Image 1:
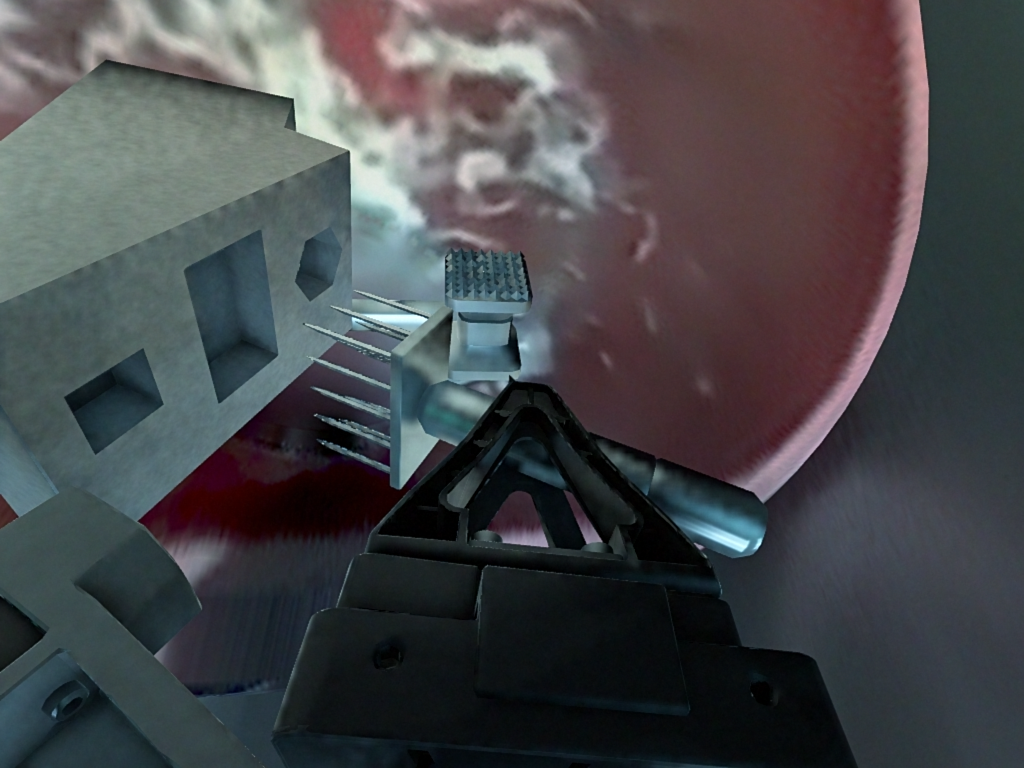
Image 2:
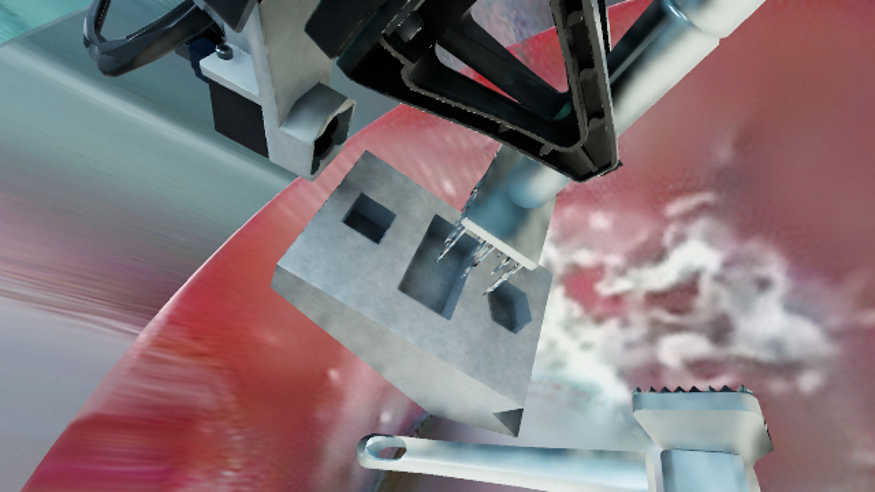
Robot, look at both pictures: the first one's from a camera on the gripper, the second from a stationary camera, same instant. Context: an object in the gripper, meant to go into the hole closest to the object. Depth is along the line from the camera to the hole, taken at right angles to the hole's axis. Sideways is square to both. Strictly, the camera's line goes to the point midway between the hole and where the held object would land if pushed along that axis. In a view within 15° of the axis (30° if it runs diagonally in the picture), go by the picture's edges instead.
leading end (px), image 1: [334, 367]
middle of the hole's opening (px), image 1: [239, 319]
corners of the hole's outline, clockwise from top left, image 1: [183, 269], [261, 228], [278, 355], [218, 404]
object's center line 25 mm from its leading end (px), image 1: [401, 393]
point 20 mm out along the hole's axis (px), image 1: [292, 341]
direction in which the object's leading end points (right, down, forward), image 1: [-0.92, -0.33, 0.21]
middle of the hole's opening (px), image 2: [442, 263]
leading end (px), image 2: [475, 241]
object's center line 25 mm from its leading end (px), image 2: [506, 208]
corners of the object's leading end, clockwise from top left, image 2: [468, 195], [510, 224], [483, 296], [433, 263]
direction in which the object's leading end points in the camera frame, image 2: [-0.42, 0.51, 0.75]
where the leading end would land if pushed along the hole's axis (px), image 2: [440, 271]
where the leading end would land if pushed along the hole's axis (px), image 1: [243, 330]

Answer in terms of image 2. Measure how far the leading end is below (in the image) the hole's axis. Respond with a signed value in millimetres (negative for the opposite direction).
2.6

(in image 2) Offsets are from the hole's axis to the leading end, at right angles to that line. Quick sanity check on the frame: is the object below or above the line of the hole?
Below

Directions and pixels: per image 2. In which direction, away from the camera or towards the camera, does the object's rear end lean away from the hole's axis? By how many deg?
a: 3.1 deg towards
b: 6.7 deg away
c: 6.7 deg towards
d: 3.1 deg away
d

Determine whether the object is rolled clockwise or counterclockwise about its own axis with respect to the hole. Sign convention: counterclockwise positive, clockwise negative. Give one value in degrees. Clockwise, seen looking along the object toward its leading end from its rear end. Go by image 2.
-3.1

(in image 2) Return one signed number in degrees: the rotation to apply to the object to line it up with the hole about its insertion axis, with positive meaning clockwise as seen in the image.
-3.1

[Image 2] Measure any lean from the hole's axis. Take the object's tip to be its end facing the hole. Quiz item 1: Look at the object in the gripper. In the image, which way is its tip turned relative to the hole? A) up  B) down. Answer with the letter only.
B

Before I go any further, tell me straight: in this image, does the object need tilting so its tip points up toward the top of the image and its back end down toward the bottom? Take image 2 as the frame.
Yes

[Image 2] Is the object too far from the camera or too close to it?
Too close to the camera, by 4.2 mm.

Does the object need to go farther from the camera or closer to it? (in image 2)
Farther from the camera, by 4.2 mm.

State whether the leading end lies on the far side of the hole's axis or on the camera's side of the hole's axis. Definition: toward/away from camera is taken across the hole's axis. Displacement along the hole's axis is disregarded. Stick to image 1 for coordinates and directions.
far side

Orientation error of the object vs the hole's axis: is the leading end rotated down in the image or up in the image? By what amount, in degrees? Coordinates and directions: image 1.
1.0 deg down

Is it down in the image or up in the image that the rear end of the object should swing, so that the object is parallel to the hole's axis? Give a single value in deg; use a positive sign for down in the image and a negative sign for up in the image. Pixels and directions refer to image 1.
1.0
